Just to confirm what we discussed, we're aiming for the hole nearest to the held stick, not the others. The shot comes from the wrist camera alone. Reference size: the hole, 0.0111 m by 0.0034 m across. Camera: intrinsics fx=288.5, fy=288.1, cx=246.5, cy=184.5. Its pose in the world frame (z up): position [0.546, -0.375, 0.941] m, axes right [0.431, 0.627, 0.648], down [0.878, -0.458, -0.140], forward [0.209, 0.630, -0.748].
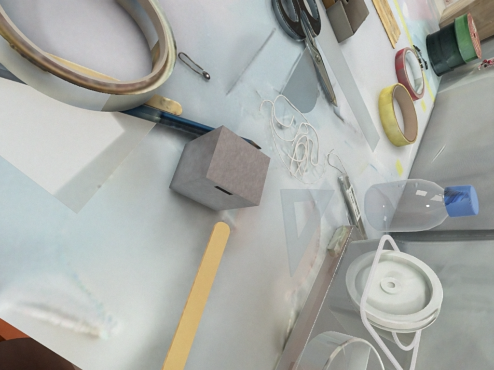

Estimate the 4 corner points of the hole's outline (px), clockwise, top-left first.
[213, 186], [217, 185], [233, 194], [229, 195]
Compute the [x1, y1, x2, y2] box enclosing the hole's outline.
[213, 185, 233, 195]
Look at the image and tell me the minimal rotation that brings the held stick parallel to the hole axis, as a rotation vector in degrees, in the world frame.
[-1, 0, 4]
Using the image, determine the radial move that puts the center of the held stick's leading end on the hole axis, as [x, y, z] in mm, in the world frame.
[-6.3, -4.8, 3.0]
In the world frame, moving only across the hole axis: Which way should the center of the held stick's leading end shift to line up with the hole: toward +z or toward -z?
+z
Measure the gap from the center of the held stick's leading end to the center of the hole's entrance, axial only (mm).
15.0 mm
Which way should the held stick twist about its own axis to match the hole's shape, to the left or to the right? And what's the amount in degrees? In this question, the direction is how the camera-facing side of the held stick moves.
right, 3°
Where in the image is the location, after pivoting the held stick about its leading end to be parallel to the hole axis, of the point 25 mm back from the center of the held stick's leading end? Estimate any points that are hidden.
[210, 270]
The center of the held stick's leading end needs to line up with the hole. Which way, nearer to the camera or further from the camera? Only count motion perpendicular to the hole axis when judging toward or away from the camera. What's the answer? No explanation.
nearer
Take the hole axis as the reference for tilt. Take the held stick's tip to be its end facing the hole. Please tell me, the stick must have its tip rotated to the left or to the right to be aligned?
To the left.
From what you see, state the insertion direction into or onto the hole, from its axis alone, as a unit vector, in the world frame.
[-0.61, 0.80, 0.00]
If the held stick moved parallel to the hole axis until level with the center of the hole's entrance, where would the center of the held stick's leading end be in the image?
[231, 197]
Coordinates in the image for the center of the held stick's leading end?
[224, 223]
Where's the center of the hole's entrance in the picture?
[223, 190]
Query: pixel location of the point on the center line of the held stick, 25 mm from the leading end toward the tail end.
[207, 269]
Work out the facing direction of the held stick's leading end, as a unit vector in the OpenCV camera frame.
[0.29, -0.87, 0.40]
